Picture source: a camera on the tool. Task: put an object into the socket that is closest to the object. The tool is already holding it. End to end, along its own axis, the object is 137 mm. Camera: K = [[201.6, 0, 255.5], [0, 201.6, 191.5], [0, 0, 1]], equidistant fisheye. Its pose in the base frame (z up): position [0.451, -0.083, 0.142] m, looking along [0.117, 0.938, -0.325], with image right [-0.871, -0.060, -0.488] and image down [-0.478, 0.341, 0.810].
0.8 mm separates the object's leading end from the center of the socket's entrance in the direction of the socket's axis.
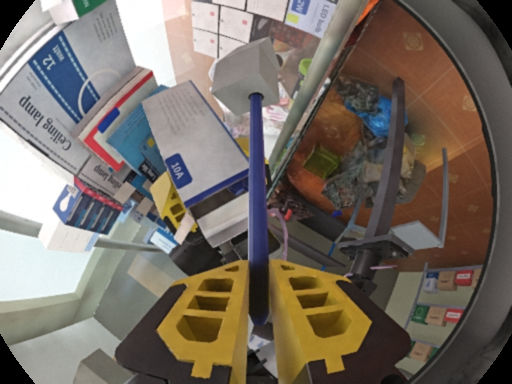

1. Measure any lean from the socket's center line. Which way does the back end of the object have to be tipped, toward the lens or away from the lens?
Away from the lens
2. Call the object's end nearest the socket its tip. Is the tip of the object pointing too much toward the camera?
No
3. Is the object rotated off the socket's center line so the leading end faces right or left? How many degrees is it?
left, 1°
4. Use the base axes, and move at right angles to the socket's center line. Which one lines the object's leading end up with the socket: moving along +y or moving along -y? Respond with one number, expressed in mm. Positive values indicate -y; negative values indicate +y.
-0.3
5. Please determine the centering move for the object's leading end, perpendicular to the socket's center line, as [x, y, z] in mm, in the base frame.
[-0.2, 0.3, -0.1]
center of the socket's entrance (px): (256, 97)
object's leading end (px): (255, 98)
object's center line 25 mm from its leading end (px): (256, 124)
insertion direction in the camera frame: [0.01, -0.97, 0.26]
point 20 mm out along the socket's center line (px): (256, 119)
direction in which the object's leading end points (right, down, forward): [-0.01, -0.94, 0.35]
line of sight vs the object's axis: 43°
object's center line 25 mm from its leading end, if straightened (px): (255, 127)
